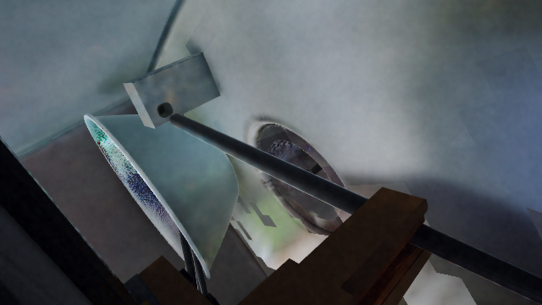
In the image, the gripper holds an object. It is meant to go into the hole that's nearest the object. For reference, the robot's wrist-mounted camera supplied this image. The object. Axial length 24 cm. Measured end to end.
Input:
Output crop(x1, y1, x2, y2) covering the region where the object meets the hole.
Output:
crop(100, 80, 200, 180)
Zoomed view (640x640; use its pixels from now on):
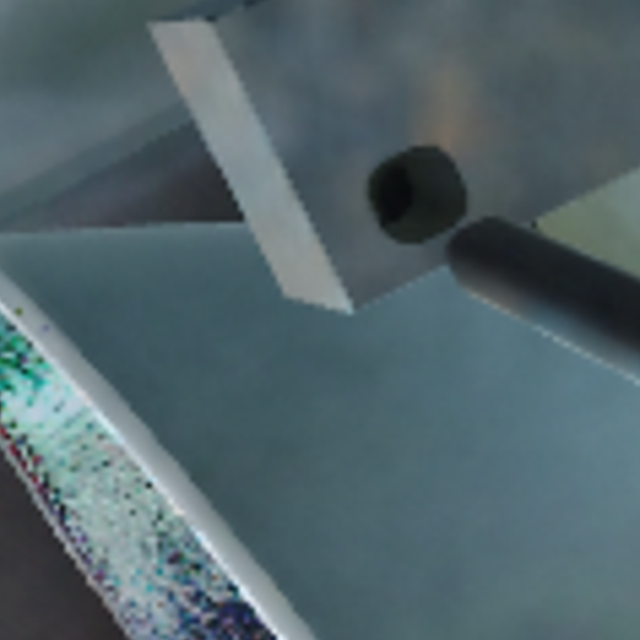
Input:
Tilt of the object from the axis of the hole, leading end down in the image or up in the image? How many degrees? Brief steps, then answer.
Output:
Leading end at (481, 252)
30 mm back along its center line: (592, 304)
If it were straight, that would be at (592, 270)
The difference has a component of 33.7 px down in the image
At about 10.46 px/mm, that's 33.7 / 10.46 = 3.2 mm
Its rear end leans asin(3.2 / 30) = 6° that way, so its leading end points up in the image
So: up, 6°
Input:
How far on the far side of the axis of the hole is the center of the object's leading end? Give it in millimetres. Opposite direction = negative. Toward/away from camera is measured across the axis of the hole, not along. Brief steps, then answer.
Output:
Leading end at (481, 252), hole at (418, 194)
Gap along the axis ≈ 27.9 mm
Pushed straight in, it lands at (396, 238)
Its miss has a component of 16.3 px towards the camera
Scale that way ≈ 8.57 px/mm
Offset = 16.3 / 8.57 = 1.9 mm
So: -1.9
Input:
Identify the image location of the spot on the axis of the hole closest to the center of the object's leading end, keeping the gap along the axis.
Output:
(505, 204)
